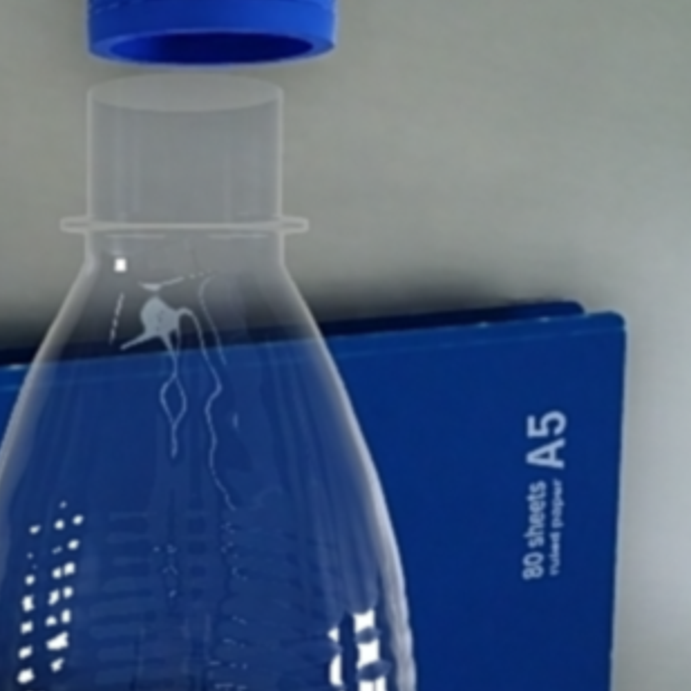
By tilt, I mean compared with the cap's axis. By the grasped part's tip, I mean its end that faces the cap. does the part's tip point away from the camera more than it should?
yes

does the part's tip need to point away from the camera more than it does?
no

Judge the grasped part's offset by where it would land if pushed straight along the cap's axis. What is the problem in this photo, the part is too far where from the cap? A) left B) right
A

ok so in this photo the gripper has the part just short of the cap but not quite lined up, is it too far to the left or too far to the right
too far to the left

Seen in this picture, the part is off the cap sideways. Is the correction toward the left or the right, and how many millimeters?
Toward the right, 3.3 mm
